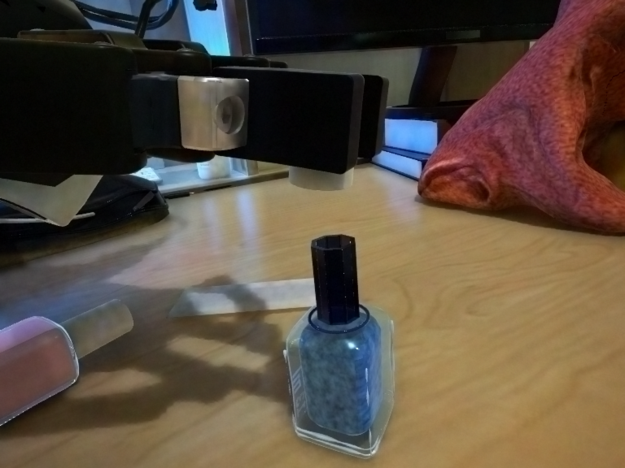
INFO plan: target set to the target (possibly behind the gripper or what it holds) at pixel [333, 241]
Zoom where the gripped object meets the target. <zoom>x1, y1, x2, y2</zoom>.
<zoom>250, 150, 380, 280</zoom>
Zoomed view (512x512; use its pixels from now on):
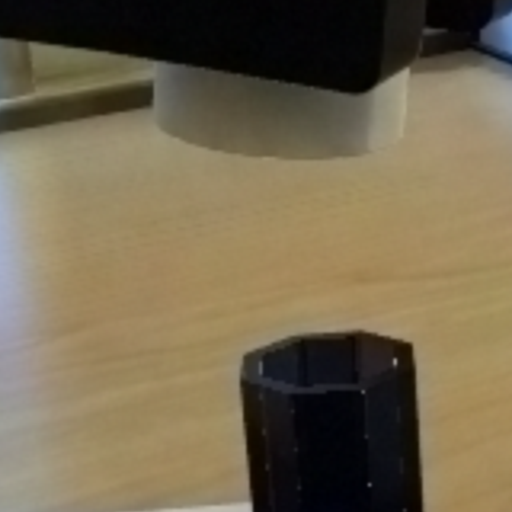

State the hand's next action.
Swing the gripped object's rear end 8° left and 5° away from the camera, pivoting on its bottom. Shift the gripped object 2.3 mm right and 1.5 mm towards the camera. Then push it straight on.
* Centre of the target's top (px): (328, 360)
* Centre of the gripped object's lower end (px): (277, 125)
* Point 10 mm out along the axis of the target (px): (317, 229)
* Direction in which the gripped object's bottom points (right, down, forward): [-0.06, 0.92, 0.39]
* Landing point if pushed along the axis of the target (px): (297, 356)
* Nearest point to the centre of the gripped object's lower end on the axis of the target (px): (309, 126)
